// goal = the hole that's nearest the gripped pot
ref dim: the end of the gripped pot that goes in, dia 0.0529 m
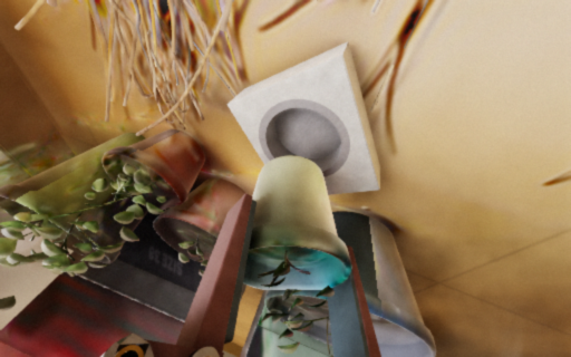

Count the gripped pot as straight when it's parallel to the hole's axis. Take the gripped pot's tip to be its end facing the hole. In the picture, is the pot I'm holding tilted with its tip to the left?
Yes
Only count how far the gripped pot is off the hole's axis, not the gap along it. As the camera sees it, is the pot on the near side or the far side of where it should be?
the far side
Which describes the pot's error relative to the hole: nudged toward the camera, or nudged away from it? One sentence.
It's nudged away from the camera.
